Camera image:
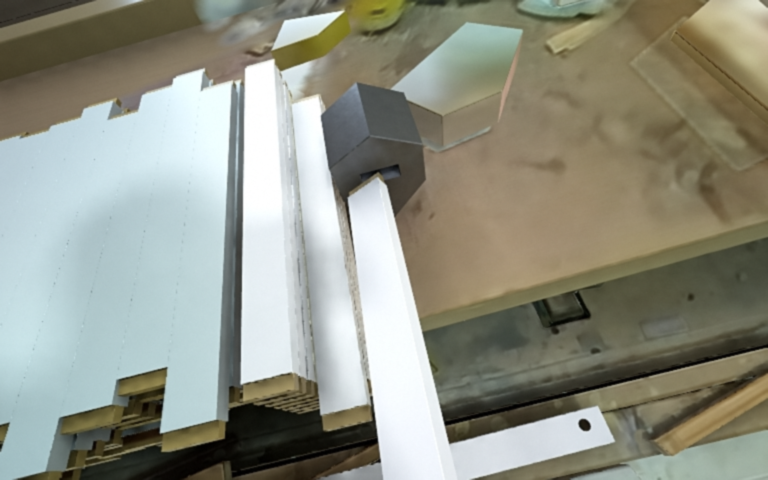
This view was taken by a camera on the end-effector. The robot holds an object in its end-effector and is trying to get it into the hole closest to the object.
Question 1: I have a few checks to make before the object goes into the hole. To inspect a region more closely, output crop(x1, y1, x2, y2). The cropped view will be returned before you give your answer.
crop(260, 130, 450, 320)
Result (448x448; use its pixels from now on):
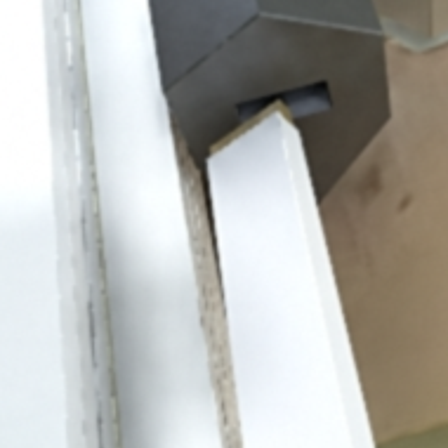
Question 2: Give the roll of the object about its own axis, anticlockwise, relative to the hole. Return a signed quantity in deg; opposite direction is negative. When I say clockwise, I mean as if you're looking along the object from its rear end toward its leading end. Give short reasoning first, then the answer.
Across its leading end, its midline runs from (215, 152) to (284, 104)
Matched to the hole, that would run from (206, 139) to (292, 117)
So it's rolled about 26° anticlockwise
So: +26
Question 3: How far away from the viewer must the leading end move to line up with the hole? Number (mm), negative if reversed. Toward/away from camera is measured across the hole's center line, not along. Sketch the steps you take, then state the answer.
Leading end at (249, 128), hole at (283, 106)
Gap along the axis ≈ 3.4 mm
Pushed straight in, it lands at (247, 118)
Its miss has a component of 3.3 px away from the viewer
Scale that way ≈ 2.63 px/mm
Offset = 3.3 / 2.63 = 1.3 mm
So: -1.3
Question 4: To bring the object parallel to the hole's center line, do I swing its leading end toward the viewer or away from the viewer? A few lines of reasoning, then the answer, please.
Leading end at (249, 128)
50 mm back along its center line: (276, 277)
If it were straight, that would be at (286, 295)
The difference has a component of 18.1 px toward the viewer
At about 2.27 px/mm, that's 18.1 / 2.27 = 8.0 mm
Its rear end leans asin(8.0 / 50) = 9° that way, so its leading end points away from the viewer
So: toward
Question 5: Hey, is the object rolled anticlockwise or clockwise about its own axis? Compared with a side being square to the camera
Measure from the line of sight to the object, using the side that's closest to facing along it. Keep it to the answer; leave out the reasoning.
anticlockwise
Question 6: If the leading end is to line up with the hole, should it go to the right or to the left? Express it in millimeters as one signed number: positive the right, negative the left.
+9.9
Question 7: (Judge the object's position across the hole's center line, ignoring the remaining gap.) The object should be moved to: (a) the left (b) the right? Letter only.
b
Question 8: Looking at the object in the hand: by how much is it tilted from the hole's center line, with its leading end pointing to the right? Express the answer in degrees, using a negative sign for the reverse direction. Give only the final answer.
+1
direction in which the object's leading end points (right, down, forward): [-0.15, -0.74, 0.65]
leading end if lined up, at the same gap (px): (286, 116)
